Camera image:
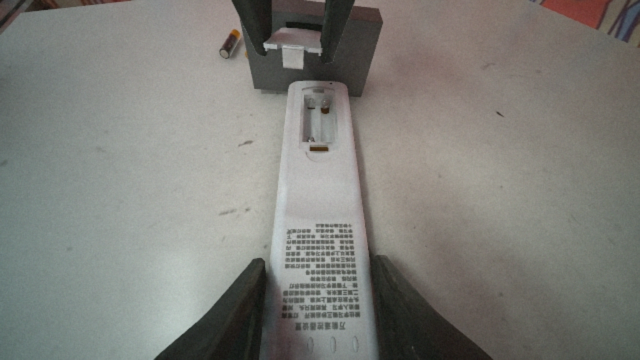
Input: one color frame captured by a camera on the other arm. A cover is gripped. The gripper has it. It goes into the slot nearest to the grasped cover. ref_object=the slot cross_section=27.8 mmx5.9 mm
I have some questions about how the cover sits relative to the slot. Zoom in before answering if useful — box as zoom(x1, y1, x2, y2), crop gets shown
zoom(250, 0, 420, 170)
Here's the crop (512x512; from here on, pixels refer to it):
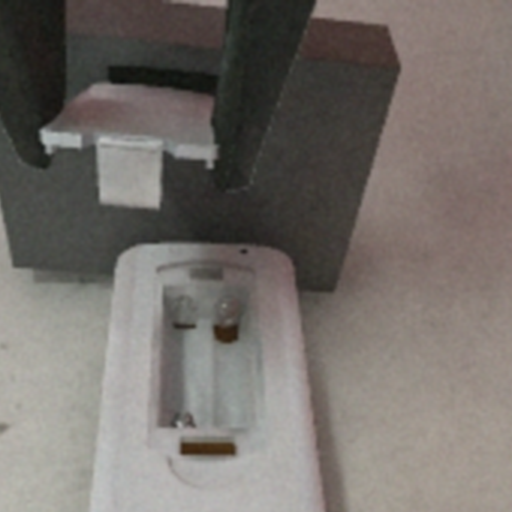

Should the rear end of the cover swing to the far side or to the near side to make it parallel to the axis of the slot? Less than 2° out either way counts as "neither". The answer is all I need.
far side
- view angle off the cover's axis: 7.0°
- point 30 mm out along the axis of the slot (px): (163, 153)
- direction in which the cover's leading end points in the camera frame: [-0.01, -0.67, 0.74]
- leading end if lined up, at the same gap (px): (167, 102)
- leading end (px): (154, 93)
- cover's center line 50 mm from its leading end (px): (136, 135)
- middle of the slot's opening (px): (169, 84)

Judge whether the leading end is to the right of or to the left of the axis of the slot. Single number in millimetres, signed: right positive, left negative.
-3.0

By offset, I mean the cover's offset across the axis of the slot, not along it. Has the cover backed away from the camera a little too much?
No

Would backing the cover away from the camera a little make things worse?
No
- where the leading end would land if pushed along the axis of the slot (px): (156, 75)
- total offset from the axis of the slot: 3.2 mm
